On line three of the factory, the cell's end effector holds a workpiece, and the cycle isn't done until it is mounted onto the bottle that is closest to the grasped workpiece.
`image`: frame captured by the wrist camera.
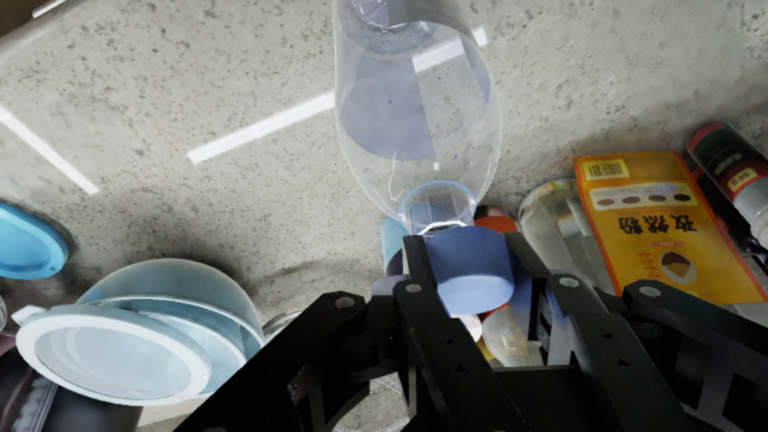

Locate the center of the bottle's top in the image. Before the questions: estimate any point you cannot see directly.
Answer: (444, 243)

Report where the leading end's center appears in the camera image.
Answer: (463, 250)

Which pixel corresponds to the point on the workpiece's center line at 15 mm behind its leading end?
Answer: (468, 287)

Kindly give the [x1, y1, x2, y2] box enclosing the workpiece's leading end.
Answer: [421, 225, 505, 271]

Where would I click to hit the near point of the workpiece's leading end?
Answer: (457, 226)

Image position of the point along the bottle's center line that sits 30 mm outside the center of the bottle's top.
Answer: (459, 313)

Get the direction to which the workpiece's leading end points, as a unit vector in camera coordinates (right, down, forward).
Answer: [-0.03, -0.79, 0.61]

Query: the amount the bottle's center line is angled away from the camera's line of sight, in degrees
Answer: 49.9 degrees

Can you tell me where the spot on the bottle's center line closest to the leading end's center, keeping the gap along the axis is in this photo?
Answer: (446, 253)

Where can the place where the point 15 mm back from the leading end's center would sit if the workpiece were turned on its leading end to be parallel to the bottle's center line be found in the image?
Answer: (471, 284)

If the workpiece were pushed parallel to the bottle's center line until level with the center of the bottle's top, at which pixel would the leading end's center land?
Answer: (460, 240)

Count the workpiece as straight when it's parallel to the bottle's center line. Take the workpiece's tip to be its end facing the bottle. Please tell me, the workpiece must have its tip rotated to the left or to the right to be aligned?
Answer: To the left.

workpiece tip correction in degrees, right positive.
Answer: -4.2

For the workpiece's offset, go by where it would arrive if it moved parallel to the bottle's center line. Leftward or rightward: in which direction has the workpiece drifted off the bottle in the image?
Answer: Rightward

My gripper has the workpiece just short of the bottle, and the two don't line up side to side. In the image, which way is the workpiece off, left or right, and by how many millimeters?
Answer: Right, 5.9 mm

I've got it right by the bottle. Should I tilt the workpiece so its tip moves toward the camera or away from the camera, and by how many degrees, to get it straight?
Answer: Tip away from the camera, 6.5°

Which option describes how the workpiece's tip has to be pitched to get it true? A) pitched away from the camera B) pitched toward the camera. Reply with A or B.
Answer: A

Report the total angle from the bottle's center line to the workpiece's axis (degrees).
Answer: 7.8 degrees
